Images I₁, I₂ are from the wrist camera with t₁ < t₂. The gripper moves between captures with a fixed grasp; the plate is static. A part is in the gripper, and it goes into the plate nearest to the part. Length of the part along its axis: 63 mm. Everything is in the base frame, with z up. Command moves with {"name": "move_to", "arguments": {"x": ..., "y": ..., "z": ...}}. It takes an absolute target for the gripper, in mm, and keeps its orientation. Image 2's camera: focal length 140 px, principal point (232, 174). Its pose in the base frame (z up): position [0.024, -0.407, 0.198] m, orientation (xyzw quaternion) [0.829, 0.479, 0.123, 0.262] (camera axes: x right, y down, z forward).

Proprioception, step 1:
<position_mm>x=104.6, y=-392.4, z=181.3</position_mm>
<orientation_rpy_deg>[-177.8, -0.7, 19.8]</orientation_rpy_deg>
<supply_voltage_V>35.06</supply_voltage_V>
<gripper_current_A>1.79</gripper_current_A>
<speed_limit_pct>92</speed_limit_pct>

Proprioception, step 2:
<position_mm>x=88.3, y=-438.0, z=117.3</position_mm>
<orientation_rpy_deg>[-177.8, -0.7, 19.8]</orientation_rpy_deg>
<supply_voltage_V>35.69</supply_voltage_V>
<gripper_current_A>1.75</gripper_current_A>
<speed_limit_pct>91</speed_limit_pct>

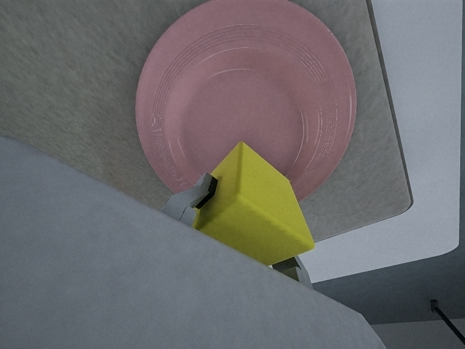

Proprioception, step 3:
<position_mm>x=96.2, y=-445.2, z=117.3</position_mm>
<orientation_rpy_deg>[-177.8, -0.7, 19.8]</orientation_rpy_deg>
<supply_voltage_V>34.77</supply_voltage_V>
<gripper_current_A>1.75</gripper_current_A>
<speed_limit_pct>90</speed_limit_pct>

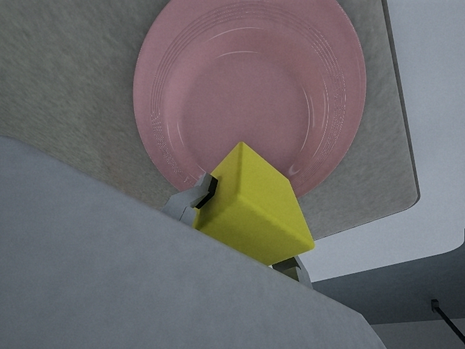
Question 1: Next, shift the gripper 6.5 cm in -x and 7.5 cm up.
{"name": "move_to", "arguments": {"x": 31.2, "y": -445.2, "z": 192.3}}
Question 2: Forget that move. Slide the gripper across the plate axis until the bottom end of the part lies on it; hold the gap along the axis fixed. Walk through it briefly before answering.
Now at x=96.2, y=-445.2, z=117.3
Move by x=-30.3, y=16.6, z=0.0
x: 96.2 - 30.3 = 65.9
y: -445.2 + 16.6 = -428.6
z: 117.3 + 0.0 = 117.3
=> {"name": "move_to", "arguments": {"x": 65.9, "y": -428.6, "z": 117.3}}
